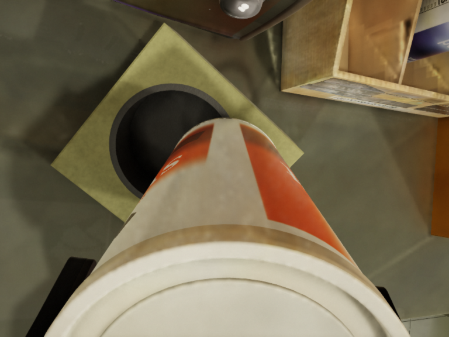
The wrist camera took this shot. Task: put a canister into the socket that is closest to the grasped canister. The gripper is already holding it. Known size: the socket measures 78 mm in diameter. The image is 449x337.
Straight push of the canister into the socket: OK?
No. Shift the canister 37.5 mm left and 7.5 mm towards the camera. Then slide it straight in.
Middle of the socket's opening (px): (173, 149)
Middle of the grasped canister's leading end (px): (225, 173)
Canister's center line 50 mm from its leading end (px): (225, 198)
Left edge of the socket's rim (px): (116, 136)
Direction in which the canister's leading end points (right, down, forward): [0.00, -0.26, 0.97]
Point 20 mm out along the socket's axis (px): (169, 156)
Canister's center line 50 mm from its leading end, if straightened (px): (226, 200)
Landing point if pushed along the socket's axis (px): (225, 172)
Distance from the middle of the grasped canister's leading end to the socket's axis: 38.2 mm
